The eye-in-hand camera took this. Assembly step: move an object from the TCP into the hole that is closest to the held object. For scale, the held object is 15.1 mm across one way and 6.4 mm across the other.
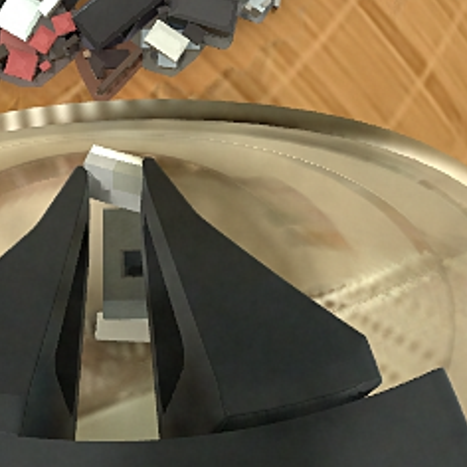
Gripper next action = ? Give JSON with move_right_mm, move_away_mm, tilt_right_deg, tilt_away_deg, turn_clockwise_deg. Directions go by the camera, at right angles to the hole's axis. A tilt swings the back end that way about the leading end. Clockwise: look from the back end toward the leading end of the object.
{"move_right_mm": 12.0, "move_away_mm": -1.7, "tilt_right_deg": 0, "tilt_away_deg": 9, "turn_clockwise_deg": -21}
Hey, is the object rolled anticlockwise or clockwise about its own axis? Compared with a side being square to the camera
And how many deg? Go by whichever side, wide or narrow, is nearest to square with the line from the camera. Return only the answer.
Clockwise, 19°
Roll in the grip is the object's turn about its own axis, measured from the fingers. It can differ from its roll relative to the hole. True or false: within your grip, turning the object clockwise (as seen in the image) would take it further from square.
True
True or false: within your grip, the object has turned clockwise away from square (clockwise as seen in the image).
True
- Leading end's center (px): [116, 196]
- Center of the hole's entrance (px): [154, 262]
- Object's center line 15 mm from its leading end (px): [116, 161]
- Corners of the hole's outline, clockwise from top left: [123, 250], [182, 248], [186, 273], [124, 276]
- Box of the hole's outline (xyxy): [123, 248, 186, 276]
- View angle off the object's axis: 35°
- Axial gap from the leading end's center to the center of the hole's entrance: 28.3 mm
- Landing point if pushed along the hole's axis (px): [116, 256]
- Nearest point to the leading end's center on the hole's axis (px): [161, 202]
